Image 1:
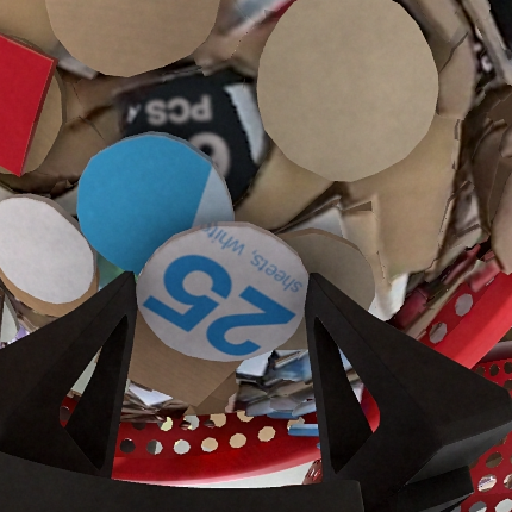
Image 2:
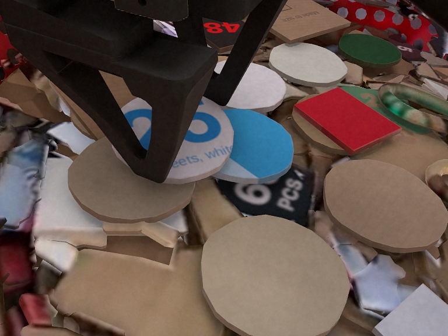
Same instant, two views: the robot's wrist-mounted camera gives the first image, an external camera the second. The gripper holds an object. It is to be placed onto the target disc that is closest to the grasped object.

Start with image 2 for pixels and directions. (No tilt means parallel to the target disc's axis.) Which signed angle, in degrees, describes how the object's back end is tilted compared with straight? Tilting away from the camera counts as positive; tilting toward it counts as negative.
-7°
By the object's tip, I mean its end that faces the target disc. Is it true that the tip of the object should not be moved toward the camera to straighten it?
No
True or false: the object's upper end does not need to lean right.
true
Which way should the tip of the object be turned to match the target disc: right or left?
Right
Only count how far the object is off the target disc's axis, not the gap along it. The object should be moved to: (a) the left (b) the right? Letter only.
a
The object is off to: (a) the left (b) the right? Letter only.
b
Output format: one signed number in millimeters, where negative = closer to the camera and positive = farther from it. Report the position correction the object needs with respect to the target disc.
-21.0
